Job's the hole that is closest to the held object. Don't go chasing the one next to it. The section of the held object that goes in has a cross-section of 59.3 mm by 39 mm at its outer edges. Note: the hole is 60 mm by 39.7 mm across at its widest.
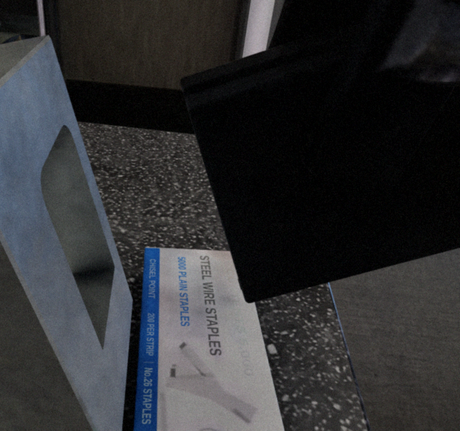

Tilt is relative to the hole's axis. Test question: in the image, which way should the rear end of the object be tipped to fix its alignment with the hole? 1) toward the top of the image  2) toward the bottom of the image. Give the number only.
2
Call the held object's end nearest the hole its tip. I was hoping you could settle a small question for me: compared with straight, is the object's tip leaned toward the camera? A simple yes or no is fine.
No
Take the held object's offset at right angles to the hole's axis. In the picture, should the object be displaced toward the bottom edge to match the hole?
Yes
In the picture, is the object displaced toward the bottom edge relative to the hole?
No
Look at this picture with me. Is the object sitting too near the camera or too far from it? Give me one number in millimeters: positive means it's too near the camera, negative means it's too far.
+2 mm
